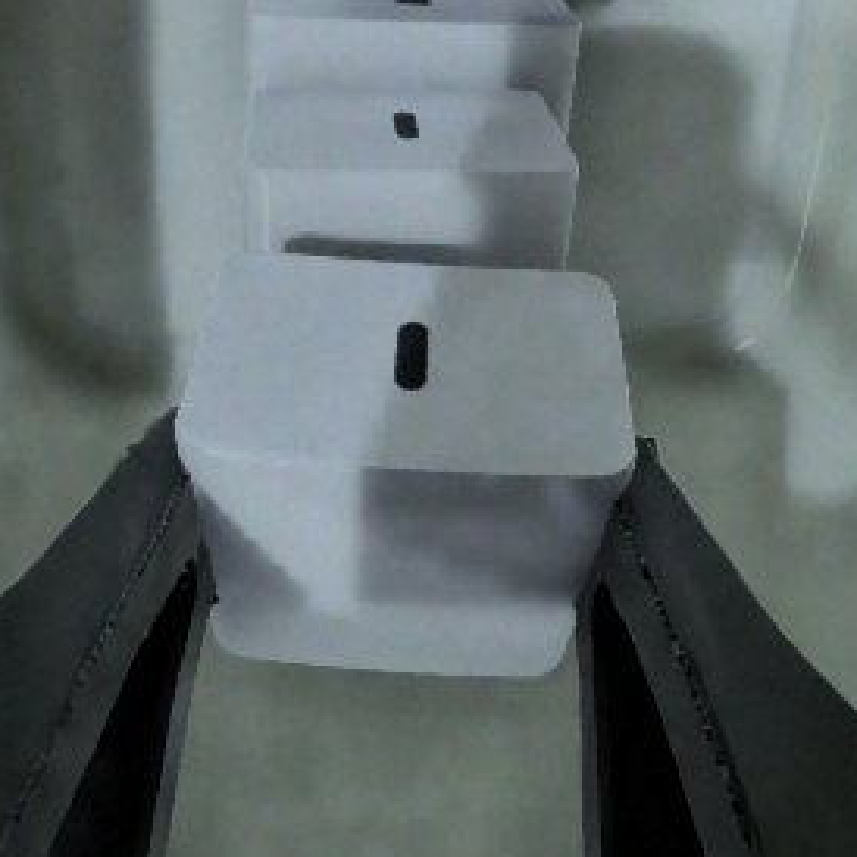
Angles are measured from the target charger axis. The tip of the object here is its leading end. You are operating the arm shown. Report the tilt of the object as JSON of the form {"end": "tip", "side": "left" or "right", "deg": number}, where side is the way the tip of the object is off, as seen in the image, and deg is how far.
{"end": "tip", "side": "right", "deg": 9}
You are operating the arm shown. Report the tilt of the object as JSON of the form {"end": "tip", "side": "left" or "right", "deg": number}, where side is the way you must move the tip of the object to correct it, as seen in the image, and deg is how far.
{"end": "tip", "side": "left", "deg": 9}
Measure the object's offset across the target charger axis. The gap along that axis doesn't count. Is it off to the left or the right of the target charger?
left
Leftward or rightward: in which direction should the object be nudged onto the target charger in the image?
Rightward
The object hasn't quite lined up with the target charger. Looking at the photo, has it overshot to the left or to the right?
It has overshot to the left.
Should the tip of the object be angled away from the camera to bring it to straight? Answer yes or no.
yes
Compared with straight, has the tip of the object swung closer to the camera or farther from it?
closer
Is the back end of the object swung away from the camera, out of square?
Yes
